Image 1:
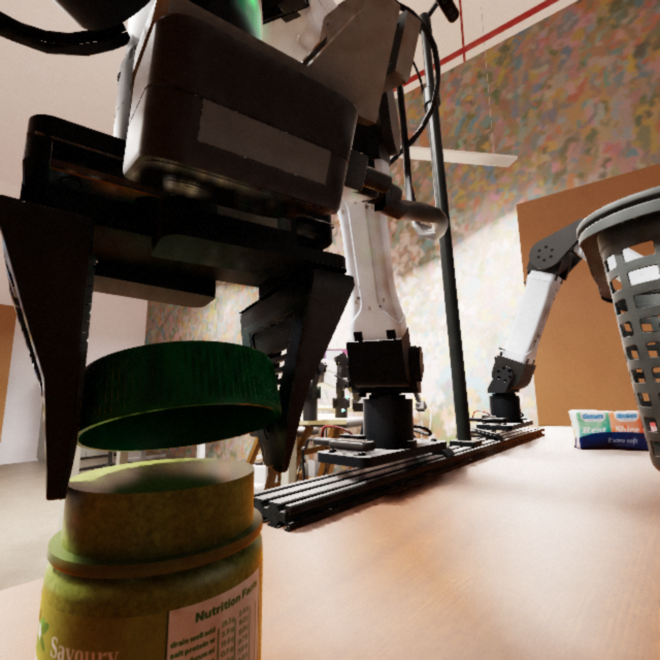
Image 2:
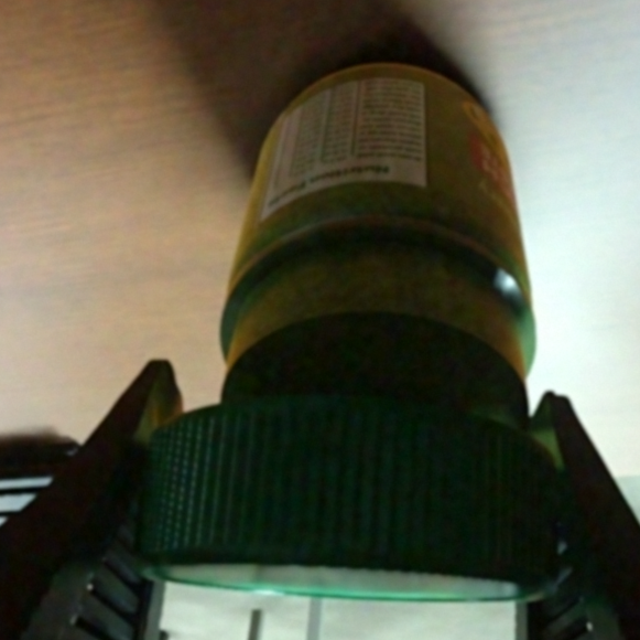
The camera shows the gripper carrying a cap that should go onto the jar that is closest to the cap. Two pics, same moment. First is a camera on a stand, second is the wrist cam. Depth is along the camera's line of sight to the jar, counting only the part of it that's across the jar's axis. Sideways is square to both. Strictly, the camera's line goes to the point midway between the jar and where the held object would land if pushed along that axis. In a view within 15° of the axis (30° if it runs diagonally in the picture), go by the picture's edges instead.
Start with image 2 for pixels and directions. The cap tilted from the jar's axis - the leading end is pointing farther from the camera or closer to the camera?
closer

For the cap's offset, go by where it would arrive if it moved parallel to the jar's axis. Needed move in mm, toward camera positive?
-7.0 mm

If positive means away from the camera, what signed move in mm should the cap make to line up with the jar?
+7.0 mm
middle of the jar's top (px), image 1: x=167, y=471
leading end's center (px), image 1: x=186, y=430
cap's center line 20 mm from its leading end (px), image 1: x=183, y=376
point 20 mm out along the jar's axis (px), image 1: x=171, y=413
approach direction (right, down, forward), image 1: [0.01, 0.99, -0.17]
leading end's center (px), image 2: x=353, y=468
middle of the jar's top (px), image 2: x=374, y=426
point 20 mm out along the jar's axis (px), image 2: x=370, y=518
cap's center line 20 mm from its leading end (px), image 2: x=346, y=587
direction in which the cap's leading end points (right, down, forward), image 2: [0.05, -0.95, 0.30]
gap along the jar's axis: 14.3 mm
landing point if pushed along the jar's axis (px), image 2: x=357, y=403
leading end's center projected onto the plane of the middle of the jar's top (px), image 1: x=183, y=473
